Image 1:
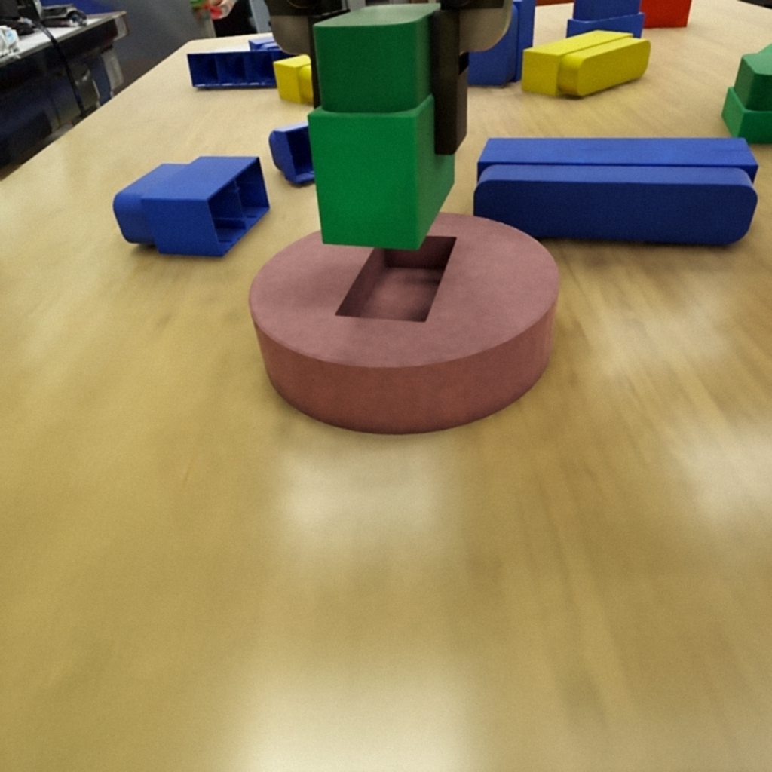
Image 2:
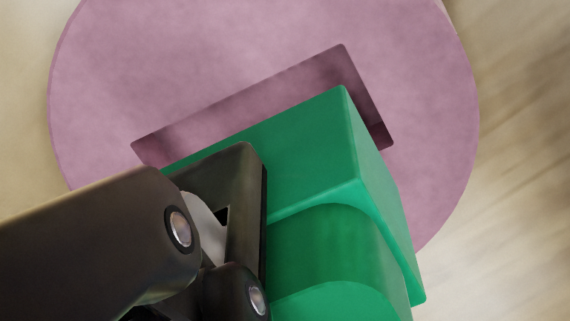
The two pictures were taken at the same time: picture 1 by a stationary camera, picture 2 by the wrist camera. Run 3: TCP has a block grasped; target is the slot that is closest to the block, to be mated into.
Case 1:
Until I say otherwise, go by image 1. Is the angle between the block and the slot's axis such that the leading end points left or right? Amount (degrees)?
Left, 2°

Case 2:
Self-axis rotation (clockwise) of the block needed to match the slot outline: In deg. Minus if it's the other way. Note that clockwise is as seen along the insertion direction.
0

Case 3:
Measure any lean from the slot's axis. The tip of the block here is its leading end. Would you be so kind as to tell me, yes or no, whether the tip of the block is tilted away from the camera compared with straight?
No

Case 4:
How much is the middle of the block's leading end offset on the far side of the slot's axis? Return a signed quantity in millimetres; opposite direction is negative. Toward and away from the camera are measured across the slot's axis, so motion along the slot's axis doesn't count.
0.0

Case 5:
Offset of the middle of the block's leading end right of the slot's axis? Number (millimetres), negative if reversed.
-0.6
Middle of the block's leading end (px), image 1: (394, 210)
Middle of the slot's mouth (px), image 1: (401, 272)
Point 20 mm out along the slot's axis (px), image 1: (397, 221)
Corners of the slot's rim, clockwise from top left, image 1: (382, 234), (457, 236), (425, 322), (333, 315)
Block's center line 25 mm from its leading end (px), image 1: (391, 134)
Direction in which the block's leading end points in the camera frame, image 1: [0.05, 0.80, 0.60]
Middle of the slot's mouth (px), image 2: (260, 144)
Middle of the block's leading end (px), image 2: (249, 193)
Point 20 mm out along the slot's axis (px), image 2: (253, 185)
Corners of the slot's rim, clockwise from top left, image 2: (128, 143), (342, 42), (395, 144), (191, 229)
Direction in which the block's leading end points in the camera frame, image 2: [0.00, -0.51, 0.86]
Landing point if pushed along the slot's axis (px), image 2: (258, 142)
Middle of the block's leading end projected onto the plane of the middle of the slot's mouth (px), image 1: (399, 272)

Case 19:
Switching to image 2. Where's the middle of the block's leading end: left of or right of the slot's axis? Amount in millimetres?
Left, 0.5 mm
